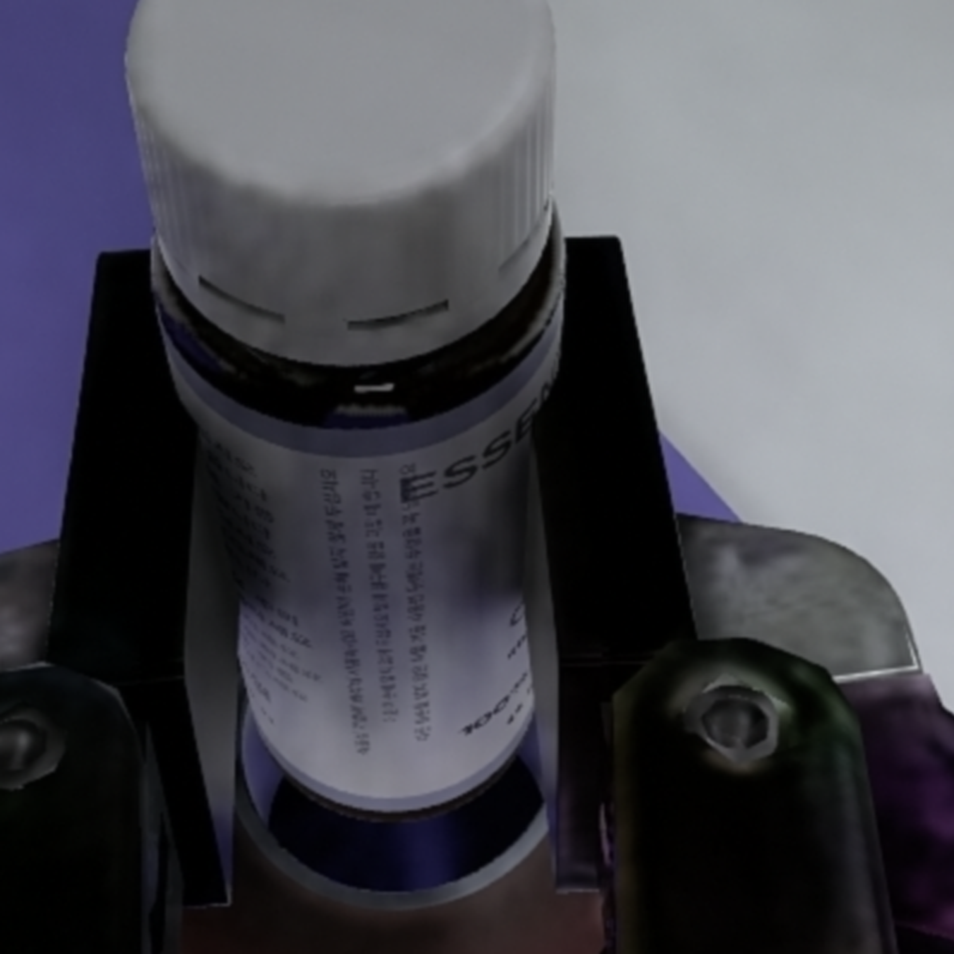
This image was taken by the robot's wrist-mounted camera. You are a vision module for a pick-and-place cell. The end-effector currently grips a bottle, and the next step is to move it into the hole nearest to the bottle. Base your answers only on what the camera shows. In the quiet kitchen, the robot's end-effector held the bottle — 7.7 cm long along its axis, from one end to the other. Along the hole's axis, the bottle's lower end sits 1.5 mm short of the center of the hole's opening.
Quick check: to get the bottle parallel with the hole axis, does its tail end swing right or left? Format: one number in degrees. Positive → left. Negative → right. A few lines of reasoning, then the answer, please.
Lower end at (394, 696)
50 mm back along its center line: (365, 347)
If it were straight, that would be at (366, 354)
The difference has a component of 0.1 px left
At about 16.5 px/mm, that's 0.1 / 16.5 = 0.0 mm
Its tail end leans asin(0.0 / 50) = 0° that way
Answer: 0
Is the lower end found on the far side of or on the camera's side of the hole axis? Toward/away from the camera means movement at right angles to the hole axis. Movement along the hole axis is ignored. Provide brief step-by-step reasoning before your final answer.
Lower end at (394, 696), hole at (402, 735)
Gap along the axis ≈ 1.5 mm
Pushed straight in, it lands at (395, 703)
Its miss has a component of 32.2 px away from the camera
Scale that way ≈ 11.04 px/mm
Offset = 32.2 / 11.04 = 2.9 mm
Answer: Far side
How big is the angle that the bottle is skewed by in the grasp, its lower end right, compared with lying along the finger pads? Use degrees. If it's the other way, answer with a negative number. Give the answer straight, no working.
0
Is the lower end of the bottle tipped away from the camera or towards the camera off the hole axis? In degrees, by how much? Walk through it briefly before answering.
Lower end at (394, 696)
50 mm back along its center line: (365, 347)
If it were straight, that would be at (366, 354)
The difference has a component of 7.0 px away from the camera
At about 13.63 px/mm, that's 7.0 / 13.63 = 0.5 mm
Its tail end leans asin(0.5 / 50) = 1° that way, so its lower end points towards the camera
Answer: 1° towards
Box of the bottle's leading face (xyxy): [255, 573, 534, 828]
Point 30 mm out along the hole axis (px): (388, 564)
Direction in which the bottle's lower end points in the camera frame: [0.02, 0.50, 0.87]
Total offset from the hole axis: 2.9 mm
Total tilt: 1°
